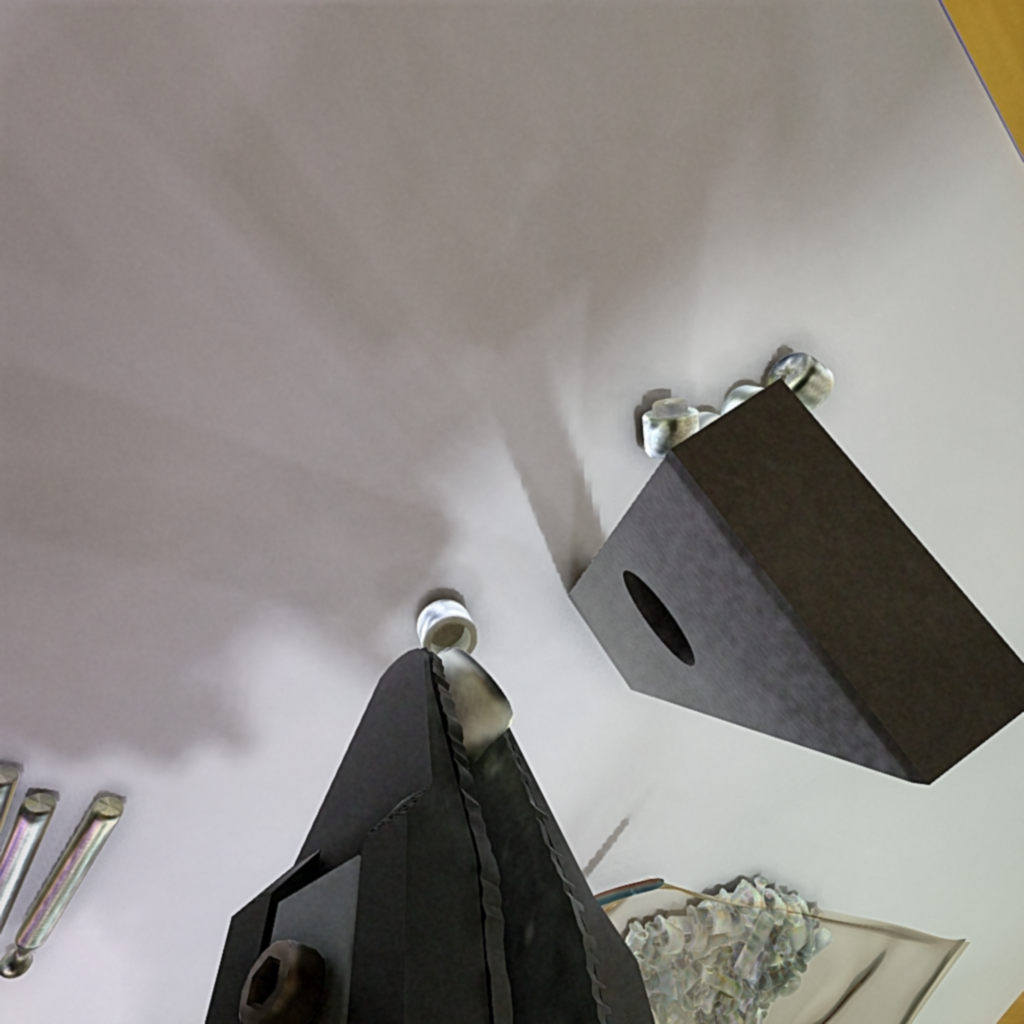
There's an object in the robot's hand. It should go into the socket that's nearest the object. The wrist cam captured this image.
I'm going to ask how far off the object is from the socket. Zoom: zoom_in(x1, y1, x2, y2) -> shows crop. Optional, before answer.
zoom_in(320, 480, 730, 890)
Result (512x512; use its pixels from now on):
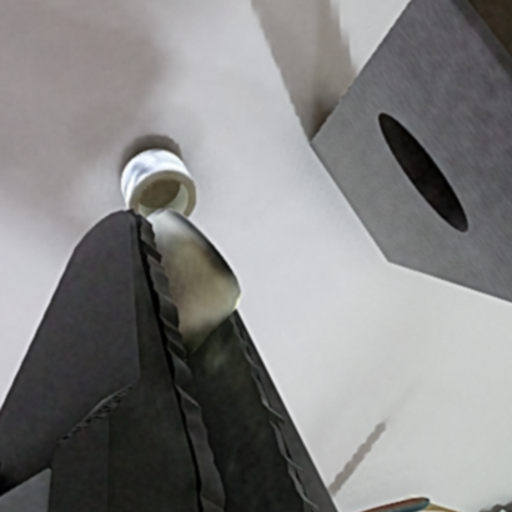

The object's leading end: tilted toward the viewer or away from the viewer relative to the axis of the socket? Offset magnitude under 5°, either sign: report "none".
Away

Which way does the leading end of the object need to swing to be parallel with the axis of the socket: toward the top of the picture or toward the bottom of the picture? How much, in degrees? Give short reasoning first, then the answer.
Leading end at (207, 247)
10 mm back along its center line: (141, 307)
If it were straight, that would be at (135, 295)
The difference has a component of 14.1 px toward the bottom of the picture
At about 8.87 px/mm, that's 14.1 / 8.87 = 1.6 mm
Its back end leans asin(1.6 / 10) = 9° that way, so its leading end points toward the top of the picture
=> Down, 9°

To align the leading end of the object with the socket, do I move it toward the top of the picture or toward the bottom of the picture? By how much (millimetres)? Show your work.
Leading end at (207, 247), socket at (420, 171)
Gap along the axis ≈ 26.9 mm
Pushed straight in, it lands at (390, 124)
Its miss has a component of 56.3 px toward the top of the picture
Scale that way ≈ 8.37 px/mm
Offset = 56.3 / 8.37 = 6.7 mm
=> Down, 6.7 mm

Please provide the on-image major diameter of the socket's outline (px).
146 px

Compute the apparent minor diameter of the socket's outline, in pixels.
31 px

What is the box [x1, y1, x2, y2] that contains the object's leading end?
[167, 200, 248, 295]

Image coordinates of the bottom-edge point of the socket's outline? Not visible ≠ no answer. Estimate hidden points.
(464, 232)

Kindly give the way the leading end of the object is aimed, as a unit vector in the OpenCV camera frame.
[0.73, -0.58, 0.36]

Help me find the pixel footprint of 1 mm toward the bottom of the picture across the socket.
8.5
